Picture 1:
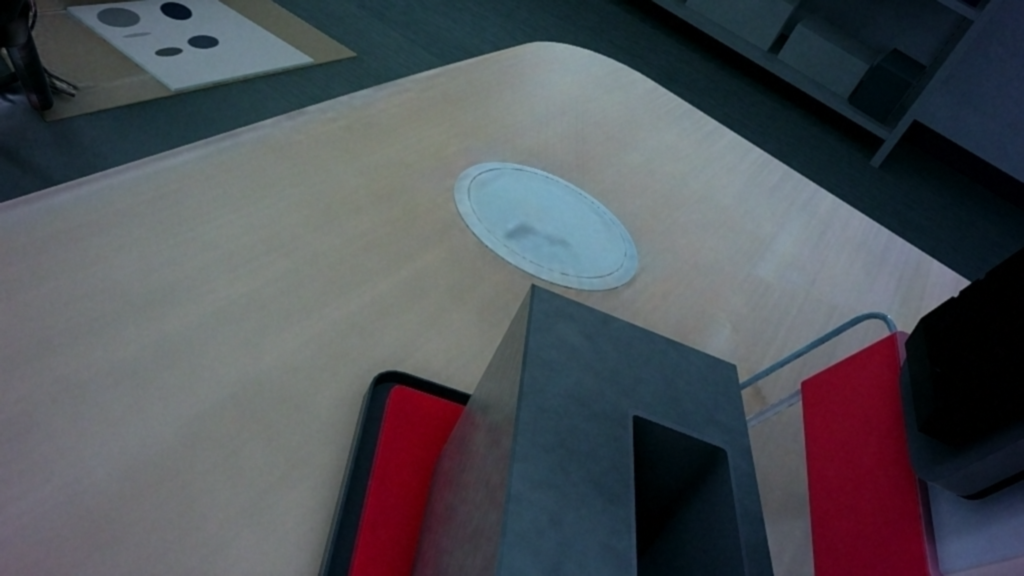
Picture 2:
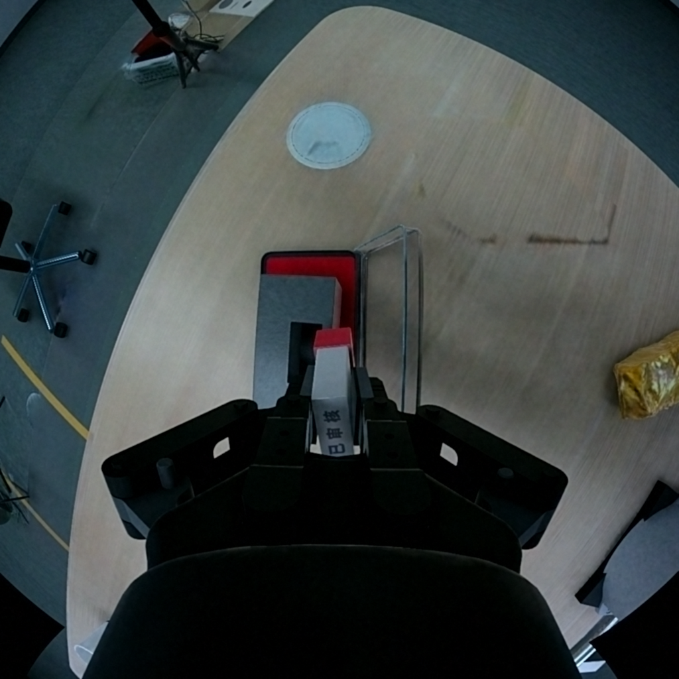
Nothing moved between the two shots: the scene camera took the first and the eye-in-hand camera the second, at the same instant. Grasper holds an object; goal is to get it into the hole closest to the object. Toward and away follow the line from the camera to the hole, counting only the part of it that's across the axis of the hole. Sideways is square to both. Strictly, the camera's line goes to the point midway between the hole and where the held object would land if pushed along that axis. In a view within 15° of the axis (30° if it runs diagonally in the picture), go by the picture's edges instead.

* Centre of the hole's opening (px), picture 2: (304, 353)
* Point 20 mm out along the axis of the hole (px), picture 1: (750, 434)
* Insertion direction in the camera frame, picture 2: [0.08, -0.02, 1.00]
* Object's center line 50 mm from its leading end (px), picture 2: (335, 412)
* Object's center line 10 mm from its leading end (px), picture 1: (899, 481)
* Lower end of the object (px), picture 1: (853, 497)
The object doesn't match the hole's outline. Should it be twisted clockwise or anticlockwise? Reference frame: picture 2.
clockwise
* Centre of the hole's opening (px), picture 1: (687, 511)
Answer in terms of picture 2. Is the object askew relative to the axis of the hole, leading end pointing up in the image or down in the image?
Up
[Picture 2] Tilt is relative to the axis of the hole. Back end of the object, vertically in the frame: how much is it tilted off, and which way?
22°, down
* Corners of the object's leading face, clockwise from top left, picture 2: (316, 330), (350, 326), (356, 385), (325, 388)
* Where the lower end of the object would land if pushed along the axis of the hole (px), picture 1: (798, 553)
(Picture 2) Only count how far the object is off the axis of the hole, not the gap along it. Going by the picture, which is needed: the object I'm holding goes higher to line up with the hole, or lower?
higher
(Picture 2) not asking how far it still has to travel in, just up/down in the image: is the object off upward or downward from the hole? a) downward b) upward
a
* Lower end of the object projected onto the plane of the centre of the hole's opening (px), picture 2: (339, 356)
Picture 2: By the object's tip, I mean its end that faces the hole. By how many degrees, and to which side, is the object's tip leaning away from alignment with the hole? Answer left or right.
3 degrees, left
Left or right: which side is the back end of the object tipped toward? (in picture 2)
Right
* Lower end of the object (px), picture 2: (337, 359)
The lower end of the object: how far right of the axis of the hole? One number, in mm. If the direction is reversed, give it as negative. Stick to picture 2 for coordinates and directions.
21.4
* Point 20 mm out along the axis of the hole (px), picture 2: (298, 356)
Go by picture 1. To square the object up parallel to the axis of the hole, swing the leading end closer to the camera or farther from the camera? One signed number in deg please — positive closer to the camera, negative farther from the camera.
16
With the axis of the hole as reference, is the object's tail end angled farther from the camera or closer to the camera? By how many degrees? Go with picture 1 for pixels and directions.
Closer, 16°
